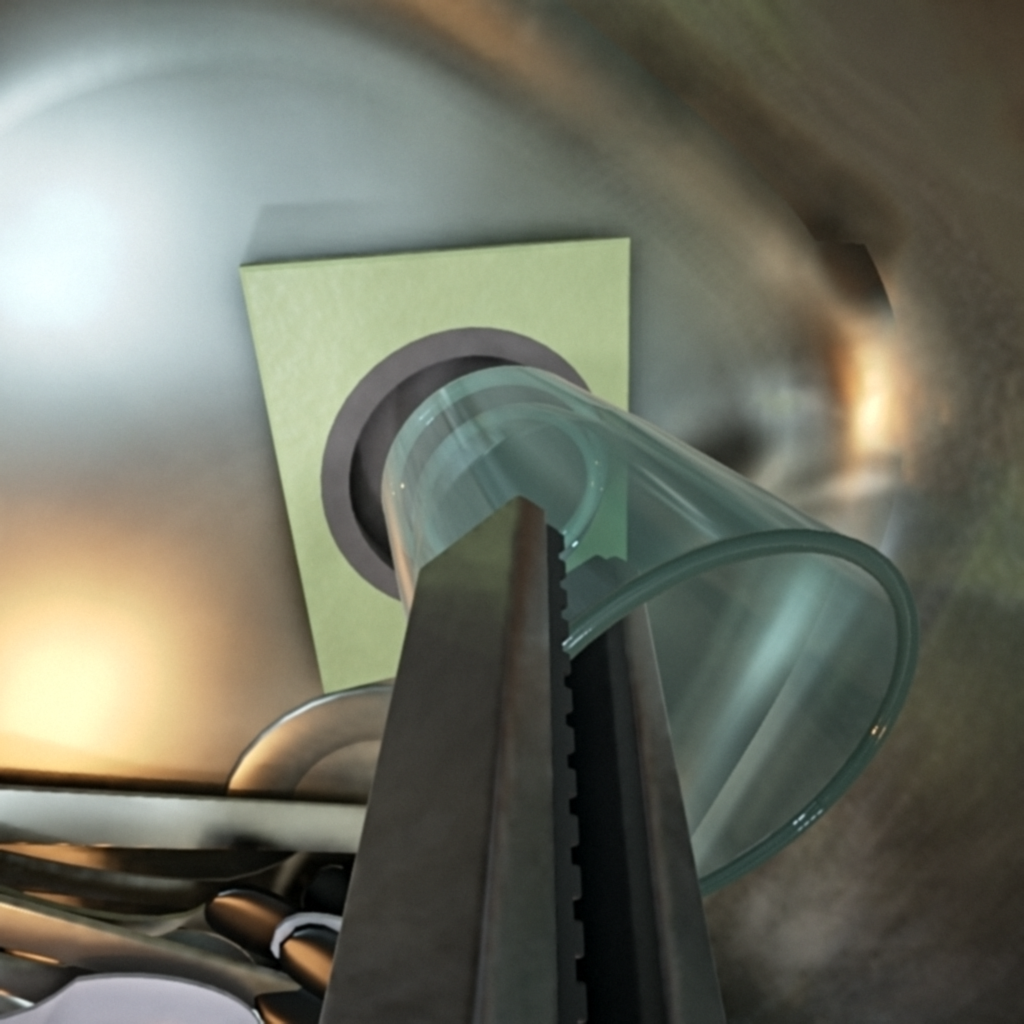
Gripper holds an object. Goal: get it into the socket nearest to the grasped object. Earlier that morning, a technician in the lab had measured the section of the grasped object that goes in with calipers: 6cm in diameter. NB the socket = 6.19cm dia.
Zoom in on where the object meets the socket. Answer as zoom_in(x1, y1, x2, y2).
zoom_in(200, 240, 810, 850)
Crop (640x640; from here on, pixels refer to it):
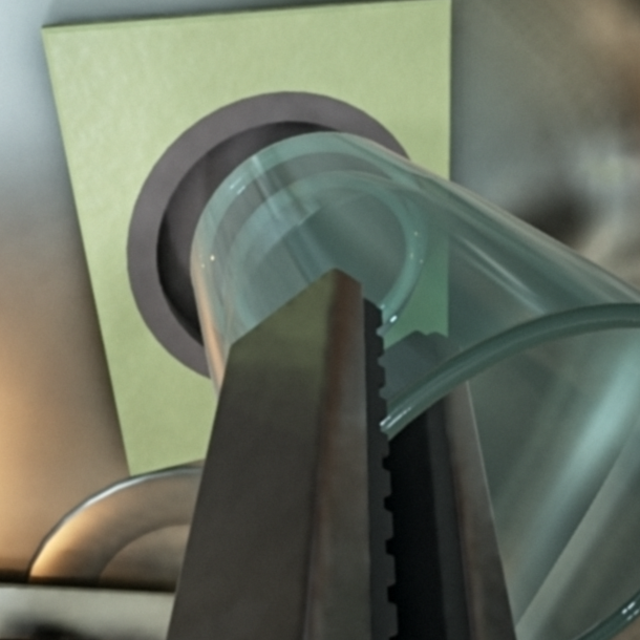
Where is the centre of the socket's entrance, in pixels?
[287, 251]
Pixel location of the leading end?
[312, 249]
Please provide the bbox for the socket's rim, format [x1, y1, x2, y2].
[156, 120, 404, 366]
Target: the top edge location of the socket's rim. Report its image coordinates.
[284, 120]
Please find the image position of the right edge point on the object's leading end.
[421, 236]
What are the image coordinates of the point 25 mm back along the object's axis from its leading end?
[350, 301]
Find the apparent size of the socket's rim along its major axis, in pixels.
258
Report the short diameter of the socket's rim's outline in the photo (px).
234
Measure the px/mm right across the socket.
4.0
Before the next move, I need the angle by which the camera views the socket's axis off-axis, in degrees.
25
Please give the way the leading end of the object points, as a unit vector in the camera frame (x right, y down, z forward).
[-0.34, -0.47, 0.81]
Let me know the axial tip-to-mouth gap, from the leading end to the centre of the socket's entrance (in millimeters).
4.6
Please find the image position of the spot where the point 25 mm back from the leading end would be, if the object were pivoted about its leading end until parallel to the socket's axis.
[349, 287]
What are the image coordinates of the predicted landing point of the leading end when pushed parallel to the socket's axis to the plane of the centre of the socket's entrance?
[306, 243]
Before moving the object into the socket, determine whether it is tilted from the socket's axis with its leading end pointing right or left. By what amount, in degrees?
1° left
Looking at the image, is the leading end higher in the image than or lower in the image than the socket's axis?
Higher
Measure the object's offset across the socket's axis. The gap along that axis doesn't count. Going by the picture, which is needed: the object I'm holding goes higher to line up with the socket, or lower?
lower
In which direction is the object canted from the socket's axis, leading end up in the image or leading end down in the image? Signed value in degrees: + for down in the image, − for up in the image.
-8
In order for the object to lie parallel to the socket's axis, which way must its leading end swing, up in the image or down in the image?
Down
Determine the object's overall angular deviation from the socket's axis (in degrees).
8
